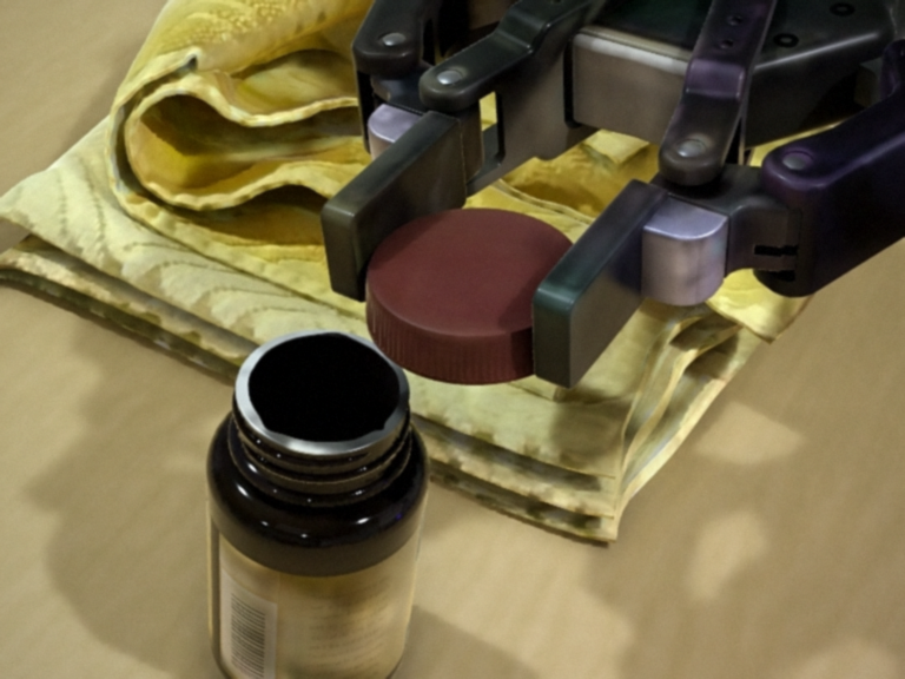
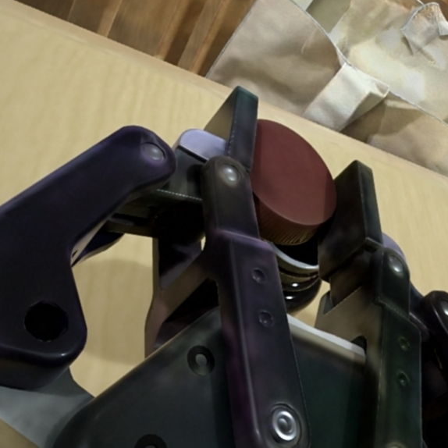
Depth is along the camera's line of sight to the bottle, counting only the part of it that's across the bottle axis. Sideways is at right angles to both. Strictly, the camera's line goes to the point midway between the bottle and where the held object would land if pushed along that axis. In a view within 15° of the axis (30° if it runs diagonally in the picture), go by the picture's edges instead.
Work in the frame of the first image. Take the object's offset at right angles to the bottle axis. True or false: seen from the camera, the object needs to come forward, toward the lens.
False
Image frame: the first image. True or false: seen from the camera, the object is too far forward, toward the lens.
True
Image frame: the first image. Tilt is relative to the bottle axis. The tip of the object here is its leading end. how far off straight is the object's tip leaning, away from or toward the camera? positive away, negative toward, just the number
-4°
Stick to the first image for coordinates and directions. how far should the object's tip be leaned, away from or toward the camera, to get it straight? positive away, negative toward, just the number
+4°
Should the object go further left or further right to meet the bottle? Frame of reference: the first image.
left
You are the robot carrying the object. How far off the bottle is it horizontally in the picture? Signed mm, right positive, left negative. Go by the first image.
+28.1 mm
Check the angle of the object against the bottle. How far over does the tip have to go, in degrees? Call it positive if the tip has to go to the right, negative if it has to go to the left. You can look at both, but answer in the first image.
-7°
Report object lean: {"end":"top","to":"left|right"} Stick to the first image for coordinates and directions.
{"end":"top","to":"left"}
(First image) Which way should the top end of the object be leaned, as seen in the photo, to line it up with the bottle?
Right
